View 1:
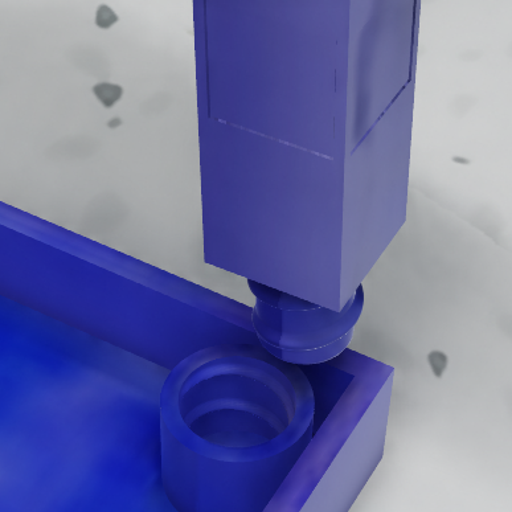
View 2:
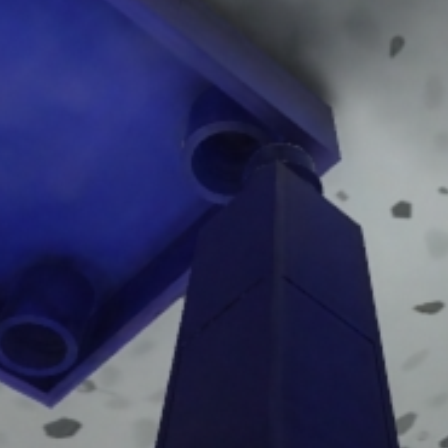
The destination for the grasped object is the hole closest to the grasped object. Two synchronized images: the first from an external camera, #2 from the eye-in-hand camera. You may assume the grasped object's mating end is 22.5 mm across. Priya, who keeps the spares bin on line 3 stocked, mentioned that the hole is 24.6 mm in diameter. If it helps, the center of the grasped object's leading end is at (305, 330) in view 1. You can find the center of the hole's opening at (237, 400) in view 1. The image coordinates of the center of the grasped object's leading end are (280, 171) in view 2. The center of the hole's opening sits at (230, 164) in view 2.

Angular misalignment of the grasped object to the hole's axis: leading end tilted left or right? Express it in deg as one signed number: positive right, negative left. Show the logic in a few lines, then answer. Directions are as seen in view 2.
Leading end at (280, 171)
50 mm back along its center line: (278, 301)
If it were straight, that would be at (284, 309)
The difference has a component of 6.7 px left
At about 4.51 px/mm, that's 6.7 / 4.51 = 1.5 mm
Its rear end leans asin(1.5 / 50) = 2° that way, so its leading end points right
Final answer: +2
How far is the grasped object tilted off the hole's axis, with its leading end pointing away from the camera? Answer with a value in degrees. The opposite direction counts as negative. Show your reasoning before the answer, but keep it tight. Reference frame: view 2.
If it were straight, the grasped object would be seen about 37° from end-on
It's seen about 34° from end-on
Its rear end leans 37 - 34 = 3° closer to the camera, so its leading end points farther from the camera
Final answer: +3
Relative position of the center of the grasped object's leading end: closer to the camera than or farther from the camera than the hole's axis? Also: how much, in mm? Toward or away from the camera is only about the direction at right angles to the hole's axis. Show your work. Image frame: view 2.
View 2: leading end at (280, 171), hole at (230, 164)
View 1: leading end at (305, 330), hole at (237, 400)
Let g be the gap along the axis, d the offset away from view 2's camera, and s the offset to the right in view 2
s ≈ 15.6 mm
In view 2 it looks 0.7 mm out along the axis: 0.59 g + 0.8 d - 0.05 s = 0.7
In view 1 it looks 15.2 mm out along the axis: 0.64 g - 0.75 d + 0.16 s = 15.2
Solving: g = 11.8 mm, d = -6.9 mm
Final answer: closer, 6.9 mm
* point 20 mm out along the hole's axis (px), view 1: (239, 337)
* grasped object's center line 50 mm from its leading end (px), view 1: (307, 145)
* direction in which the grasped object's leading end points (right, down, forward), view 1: [-0.01, 0.70, 0.71]
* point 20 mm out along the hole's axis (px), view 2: (226, 206)
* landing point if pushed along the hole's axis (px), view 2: (280, 148)
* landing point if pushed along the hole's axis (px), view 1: (302, 367)
